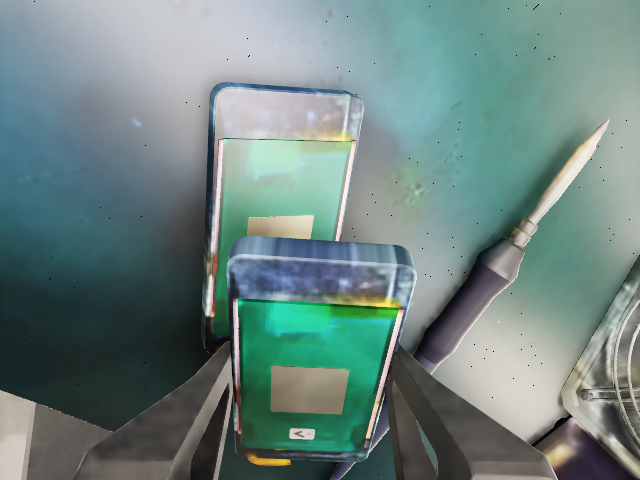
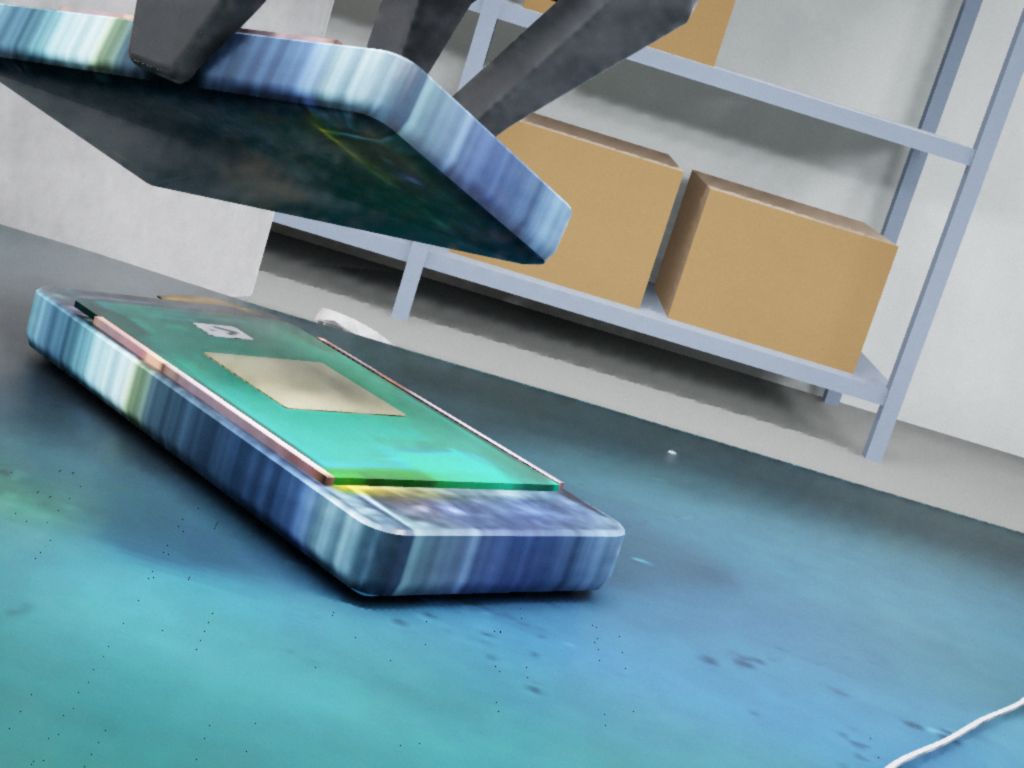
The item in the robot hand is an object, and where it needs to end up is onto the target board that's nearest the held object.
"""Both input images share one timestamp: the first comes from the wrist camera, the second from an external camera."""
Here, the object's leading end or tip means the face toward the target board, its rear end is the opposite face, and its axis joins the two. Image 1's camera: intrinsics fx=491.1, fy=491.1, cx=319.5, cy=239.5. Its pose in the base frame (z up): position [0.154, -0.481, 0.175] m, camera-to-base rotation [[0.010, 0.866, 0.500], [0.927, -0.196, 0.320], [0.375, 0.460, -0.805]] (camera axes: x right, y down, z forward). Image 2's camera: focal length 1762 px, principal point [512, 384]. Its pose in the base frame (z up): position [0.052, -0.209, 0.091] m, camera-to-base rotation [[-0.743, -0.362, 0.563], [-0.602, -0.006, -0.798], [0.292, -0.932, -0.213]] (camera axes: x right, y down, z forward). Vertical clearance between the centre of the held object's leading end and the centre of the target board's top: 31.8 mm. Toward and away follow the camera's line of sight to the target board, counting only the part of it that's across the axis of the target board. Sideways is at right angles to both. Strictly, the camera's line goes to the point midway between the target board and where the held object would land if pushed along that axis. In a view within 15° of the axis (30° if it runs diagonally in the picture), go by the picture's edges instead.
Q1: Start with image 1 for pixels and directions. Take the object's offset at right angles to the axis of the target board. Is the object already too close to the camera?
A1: No

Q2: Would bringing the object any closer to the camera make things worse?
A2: No

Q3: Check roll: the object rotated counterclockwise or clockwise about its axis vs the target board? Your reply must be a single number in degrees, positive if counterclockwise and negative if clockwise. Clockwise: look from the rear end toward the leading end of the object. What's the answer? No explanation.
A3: 5

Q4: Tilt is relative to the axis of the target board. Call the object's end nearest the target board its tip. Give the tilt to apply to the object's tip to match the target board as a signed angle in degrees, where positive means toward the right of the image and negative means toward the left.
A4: -24°

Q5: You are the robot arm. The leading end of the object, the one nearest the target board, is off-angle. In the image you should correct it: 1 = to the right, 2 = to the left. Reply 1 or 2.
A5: 2

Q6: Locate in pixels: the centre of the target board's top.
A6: [280, 244]

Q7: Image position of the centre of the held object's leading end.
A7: [310, 353]

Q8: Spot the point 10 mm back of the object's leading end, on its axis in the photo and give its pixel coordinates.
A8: [310, 375]

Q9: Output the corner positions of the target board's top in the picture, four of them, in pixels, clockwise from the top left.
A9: [218, 138], [356, 140], [326, 322], [210, 338]

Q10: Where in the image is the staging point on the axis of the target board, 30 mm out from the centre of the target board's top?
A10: [307, 284]

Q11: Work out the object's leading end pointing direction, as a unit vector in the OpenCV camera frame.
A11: [0.00, -0.62, 0.79]

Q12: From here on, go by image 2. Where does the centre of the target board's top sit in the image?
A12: [306, 386]

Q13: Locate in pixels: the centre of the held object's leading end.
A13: [242, 162]

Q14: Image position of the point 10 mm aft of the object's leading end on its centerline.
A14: [264, 114]

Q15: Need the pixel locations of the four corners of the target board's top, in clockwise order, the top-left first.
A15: [60, 294], [291, 319], [568, 484], [327, 477]

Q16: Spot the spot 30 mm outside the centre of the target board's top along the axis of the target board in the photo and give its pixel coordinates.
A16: [353, 223]

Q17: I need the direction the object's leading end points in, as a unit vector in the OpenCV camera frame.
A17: [-0.39, 0.90, -0.18]

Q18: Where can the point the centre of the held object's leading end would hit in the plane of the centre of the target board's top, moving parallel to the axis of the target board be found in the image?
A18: [197, 327]

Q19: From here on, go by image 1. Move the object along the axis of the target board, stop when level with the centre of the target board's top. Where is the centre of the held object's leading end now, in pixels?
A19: [283, 304]
